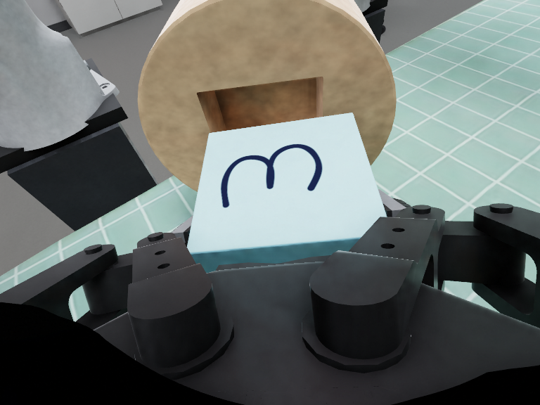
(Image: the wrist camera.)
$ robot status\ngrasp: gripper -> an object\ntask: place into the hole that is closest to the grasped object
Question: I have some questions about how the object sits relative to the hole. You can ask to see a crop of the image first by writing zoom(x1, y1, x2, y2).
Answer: zoom(150, 0, 420, 270)
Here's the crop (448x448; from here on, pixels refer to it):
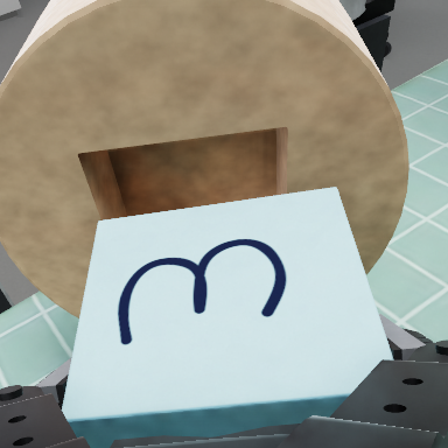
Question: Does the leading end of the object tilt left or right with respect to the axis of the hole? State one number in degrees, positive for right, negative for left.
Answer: -1
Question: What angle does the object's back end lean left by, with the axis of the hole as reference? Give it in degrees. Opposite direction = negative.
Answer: -1
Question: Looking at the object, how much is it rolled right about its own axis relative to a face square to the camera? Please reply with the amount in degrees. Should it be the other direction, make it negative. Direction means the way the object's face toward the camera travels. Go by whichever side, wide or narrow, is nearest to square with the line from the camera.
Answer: -4
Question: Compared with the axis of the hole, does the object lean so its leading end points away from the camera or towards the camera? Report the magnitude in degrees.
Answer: 0 deg
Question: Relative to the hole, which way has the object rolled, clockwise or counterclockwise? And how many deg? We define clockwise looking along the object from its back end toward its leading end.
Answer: Counterclockwise, 2 deg
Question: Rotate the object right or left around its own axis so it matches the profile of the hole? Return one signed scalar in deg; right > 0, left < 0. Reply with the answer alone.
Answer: 2
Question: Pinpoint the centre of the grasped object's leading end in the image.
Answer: (227, 288)
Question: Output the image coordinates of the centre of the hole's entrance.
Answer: (195, 226)
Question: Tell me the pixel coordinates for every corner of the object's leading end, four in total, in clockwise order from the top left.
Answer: (97, 219), (337, 185), (325, 339), (153, 357)
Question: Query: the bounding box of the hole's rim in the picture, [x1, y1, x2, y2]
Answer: [77, 126, 287, 298]
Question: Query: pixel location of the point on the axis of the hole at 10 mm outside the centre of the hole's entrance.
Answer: (195, 244)
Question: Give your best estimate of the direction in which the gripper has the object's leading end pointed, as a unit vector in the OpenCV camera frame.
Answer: [-0.01, -0.78, 0.62]
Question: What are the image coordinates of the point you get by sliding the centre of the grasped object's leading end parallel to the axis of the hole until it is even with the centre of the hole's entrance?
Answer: (224, 227)
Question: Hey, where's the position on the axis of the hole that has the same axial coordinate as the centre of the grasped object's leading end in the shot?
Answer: (194, 287)
